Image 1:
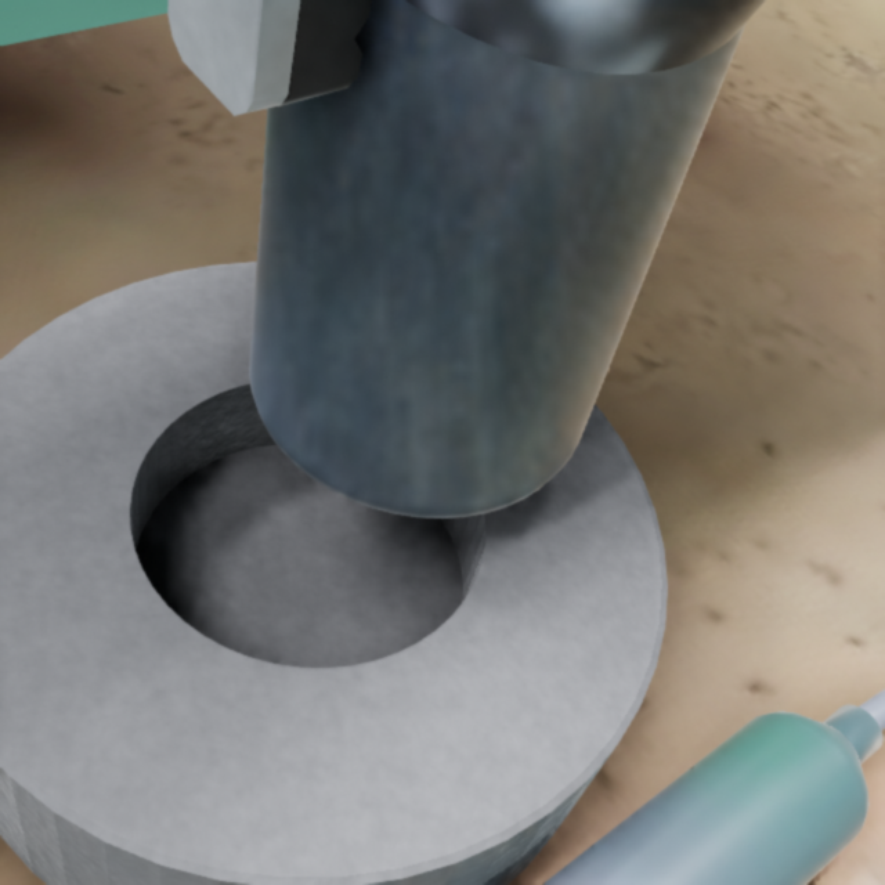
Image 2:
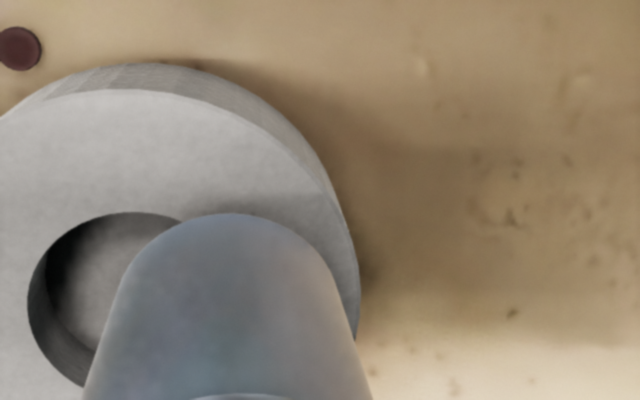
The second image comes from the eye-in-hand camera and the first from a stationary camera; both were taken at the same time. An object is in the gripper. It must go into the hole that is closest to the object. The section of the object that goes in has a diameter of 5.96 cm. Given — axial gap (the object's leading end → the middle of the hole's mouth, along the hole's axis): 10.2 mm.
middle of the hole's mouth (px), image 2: [139, 311]
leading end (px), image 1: [417, 394]
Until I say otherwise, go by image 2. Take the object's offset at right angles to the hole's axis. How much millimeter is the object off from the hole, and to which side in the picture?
24 mm to the right
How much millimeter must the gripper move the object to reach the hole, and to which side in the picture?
24 mm to the left
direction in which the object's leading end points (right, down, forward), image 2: [-0.12, -0.31, 0.94]
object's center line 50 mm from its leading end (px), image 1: [471, 156]
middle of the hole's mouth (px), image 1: [313, 509]
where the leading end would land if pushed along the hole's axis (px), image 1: [407, 430]
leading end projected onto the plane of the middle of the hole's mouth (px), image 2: [229, 294]
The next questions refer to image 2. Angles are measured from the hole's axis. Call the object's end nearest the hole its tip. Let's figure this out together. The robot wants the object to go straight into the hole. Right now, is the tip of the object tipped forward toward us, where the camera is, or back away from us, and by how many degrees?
Back away from us, 2 degrees.
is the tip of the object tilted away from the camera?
yes
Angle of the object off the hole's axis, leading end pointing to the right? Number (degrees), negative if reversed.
-1
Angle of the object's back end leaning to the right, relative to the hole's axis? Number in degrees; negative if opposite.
+1
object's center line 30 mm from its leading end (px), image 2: [228, 372]
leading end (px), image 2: [229, 312]
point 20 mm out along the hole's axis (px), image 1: [326, 434]
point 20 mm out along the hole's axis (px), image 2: [128, 350]
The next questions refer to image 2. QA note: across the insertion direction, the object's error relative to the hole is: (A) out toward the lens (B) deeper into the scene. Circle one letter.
A
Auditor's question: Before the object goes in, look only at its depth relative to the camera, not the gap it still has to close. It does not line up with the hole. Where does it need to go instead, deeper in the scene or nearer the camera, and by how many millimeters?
Deeper in the scene, 9 mm
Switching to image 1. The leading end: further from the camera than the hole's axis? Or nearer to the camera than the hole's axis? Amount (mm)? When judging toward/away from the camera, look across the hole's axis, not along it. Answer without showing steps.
further, 22 mm
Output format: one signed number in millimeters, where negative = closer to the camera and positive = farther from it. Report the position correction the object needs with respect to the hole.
-22
